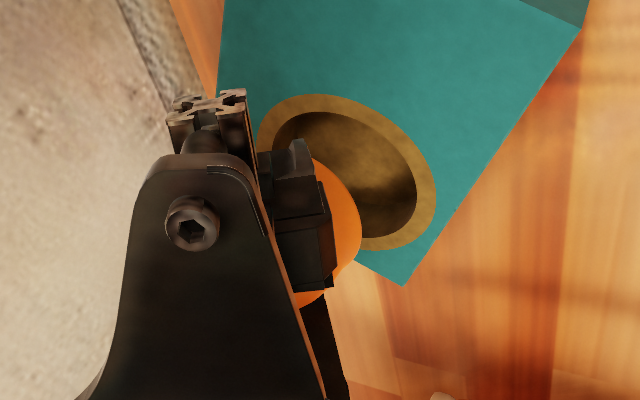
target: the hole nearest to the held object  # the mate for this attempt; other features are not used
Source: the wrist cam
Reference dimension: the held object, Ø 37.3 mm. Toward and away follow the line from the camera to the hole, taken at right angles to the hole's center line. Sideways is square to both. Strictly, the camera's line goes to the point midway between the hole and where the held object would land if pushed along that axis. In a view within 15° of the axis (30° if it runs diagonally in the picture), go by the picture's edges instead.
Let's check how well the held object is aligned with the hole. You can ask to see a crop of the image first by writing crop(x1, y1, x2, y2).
crop(110, 0, 440, 330)
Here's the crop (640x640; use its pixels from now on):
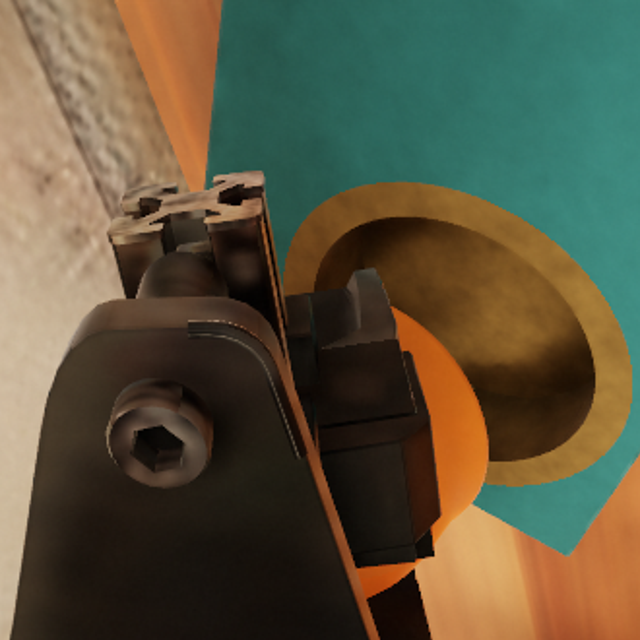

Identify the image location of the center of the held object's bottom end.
(375, 412)

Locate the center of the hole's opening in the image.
(447, 348)

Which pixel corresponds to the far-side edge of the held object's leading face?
(326, 481)

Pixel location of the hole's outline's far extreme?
(393, 425)

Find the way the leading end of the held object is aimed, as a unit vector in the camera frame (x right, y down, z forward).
[0.54, -0.45, 0.72]

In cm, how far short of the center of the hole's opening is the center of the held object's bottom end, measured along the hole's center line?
0.7 cm

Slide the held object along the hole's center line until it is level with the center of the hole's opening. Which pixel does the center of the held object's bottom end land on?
(397, 381)

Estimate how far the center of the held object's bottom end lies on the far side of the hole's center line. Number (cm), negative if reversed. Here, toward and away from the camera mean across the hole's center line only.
1.2

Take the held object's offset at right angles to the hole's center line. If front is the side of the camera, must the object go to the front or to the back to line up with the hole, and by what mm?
To the front, 12 mm.

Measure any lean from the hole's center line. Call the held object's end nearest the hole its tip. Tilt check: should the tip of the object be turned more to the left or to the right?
left

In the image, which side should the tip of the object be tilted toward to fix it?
Left

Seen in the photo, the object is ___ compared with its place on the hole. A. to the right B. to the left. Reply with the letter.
B

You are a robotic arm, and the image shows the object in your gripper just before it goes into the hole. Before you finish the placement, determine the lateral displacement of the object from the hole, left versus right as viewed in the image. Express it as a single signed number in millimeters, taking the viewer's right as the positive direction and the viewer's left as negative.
-3 mm

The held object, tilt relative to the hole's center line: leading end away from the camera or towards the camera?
away

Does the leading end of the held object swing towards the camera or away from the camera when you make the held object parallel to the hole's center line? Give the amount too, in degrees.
towards, 7°

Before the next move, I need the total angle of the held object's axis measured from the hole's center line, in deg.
13°
